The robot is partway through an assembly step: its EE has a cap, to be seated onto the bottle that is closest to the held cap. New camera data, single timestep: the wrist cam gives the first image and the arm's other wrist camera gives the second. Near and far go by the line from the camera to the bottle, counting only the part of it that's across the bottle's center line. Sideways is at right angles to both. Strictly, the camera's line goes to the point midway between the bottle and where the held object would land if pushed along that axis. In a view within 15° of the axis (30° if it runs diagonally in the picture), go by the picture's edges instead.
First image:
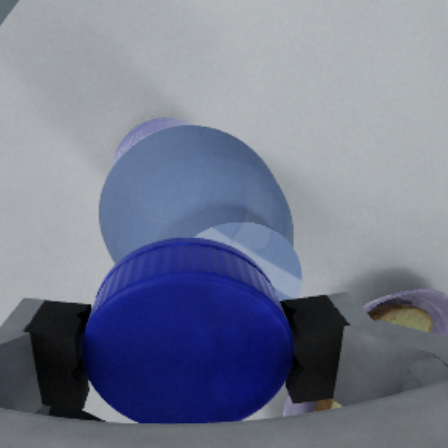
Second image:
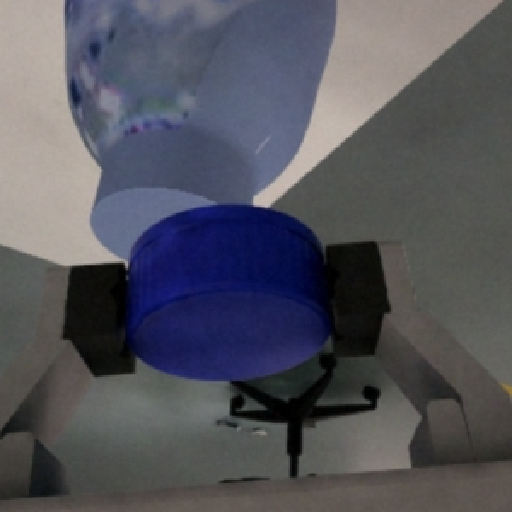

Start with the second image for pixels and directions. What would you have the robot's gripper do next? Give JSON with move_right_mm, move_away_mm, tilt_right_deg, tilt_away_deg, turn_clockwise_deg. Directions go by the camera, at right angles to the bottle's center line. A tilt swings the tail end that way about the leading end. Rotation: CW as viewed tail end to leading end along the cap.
{"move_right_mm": -12.8, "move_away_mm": 5.3, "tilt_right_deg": -7, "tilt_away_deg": 3, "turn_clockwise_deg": 0}
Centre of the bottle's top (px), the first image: [236, 287]
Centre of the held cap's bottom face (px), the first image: [186, 319]
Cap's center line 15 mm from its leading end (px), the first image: [187, 356]
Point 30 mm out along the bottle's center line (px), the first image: [278, 349]
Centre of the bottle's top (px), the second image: [170, 235]
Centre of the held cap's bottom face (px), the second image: [227, 264]
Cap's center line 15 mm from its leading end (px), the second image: [230, 328]
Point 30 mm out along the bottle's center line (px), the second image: [150, 361]
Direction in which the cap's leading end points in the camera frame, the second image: [-0.07, -0.82, 0.57]
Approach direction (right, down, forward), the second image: [0.06, -0.84, 0.54]
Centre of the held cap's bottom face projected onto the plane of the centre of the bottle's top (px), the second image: [230, 229]
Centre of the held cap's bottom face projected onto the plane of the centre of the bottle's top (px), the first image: [180, 302]

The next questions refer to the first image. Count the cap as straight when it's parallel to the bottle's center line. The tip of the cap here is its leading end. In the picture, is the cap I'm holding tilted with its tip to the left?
No

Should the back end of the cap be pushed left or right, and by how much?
Right, 7.6°
